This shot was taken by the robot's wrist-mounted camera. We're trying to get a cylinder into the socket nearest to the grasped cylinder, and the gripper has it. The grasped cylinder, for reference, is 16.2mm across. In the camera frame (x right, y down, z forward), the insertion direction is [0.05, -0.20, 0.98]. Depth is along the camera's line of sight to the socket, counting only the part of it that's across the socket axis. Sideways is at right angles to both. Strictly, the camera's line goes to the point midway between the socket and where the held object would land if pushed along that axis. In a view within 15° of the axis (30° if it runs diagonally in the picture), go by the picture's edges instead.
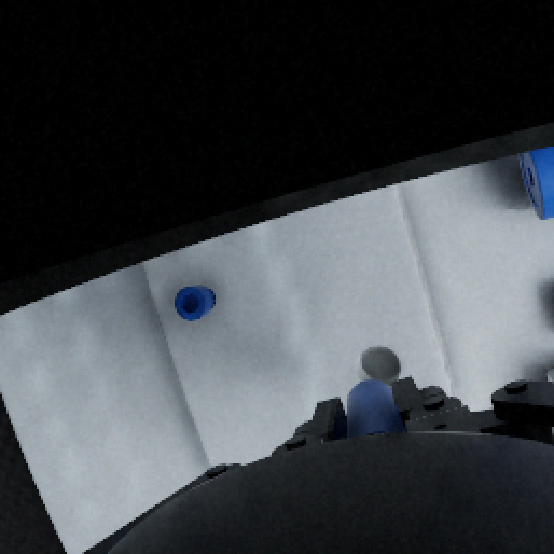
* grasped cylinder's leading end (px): (371, 403)
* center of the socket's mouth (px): (377, 367)
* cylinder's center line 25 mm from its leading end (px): (375, 429)
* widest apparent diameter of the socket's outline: 45 px
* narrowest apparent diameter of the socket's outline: 43 px
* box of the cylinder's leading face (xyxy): [346, 379, 395, 426]
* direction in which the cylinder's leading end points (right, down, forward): [-0.11, -0.21, 0.97]
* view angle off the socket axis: 15 deg
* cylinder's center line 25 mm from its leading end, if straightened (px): (361, 428)
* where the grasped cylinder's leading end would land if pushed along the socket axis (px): (381, 377)

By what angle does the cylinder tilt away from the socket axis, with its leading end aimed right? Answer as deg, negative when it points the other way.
-9

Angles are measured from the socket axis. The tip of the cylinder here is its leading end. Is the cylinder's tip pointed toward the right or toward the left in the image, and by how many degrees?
Toward the left, 9°

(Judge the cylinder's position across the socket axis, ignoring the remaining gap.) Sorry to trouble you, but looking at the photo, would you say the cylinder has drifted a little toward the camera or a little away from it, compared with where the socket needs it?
away
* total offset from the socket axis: 3.9 mm
